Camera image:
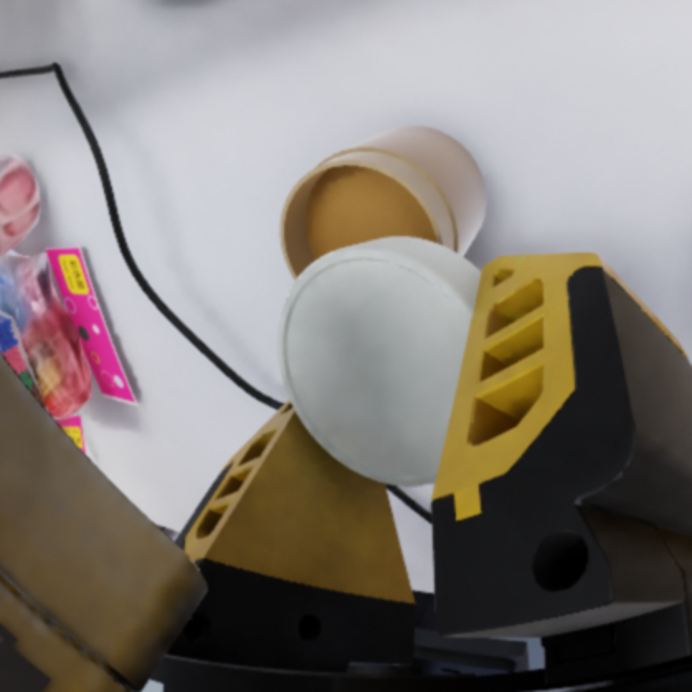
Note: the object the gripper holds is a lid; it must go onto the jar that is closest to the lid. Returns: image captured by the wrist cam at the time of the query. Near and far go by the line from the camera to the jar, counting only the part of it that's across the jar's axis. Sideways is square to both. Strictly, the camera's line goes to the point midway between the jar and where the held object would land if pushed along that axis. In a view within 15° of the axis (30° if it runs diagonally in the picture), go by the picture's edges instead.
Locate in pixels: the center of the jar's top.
(356, 248)

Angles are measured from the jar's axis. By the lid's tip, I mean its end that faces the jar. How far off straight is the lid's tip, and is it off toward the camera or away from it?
3.3°, away from the camera

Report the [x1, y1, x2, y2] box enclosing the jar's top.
[279, 159, 444, 328]

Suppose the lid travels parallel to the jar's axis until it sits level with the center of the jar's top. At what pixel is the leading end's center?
(436, 307)

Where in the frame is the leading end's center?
(408, 353)

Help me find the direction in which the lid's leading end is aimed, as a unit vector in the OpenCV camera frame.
[0.46, -0.15, 0.88]

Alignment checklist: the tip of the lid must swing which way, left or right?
left

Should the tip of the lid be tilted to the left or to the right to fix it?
The tip should be tilted to the left.

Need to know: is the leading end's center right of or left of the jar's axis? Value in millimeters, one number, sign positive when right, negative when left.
26.6

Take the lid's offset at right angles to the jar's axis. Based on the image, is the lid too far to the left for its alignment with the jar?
No

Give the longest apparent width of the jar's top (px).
178

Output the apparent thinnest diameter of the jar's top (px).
151
